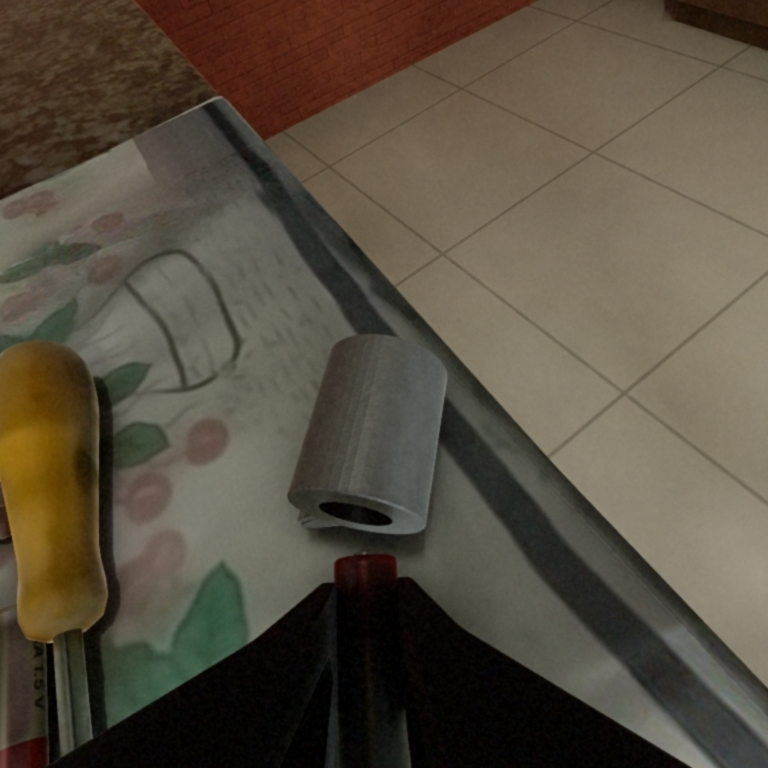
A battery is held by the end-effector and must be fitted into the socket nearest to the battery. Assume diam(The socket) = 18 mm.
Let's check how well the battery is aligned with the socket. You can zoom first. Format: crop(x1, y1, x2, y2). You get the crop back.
crop(190, 358, 600, 768)
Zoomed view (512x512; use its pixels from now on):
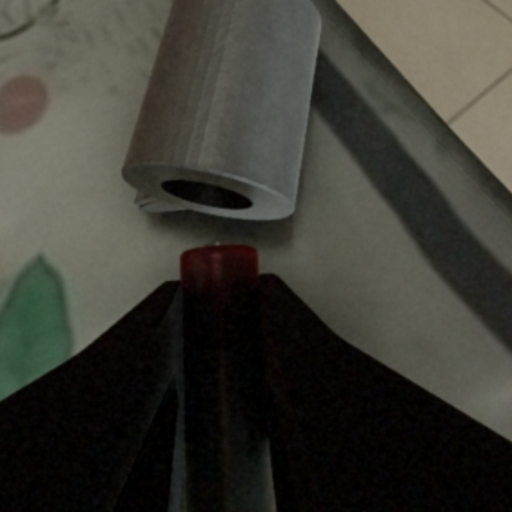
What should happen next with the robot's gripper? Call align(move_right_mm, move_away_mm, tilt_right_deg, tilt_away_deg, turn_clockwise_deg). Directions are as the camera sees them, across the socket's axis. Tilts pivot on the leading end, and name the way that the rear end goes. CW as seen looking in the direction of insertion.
align(-4.0, 2.3, -15, -1, 0)
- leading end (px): (218, 242)
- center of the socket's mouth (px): (206, 195)
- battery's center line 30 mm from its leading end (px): (228, 444)
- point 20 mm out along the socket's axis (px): (181, 309)
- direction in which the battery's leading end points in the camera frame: [-0.07, -0.89, 0.46]
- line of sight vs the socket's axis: 77 deg
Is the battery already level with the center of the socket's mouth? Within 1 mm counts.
no
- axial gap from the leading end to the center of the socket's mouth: 8.3 mm
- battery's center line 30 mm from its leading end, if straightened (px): (177, 442)
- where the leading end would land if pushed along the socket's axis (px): (227, 197)
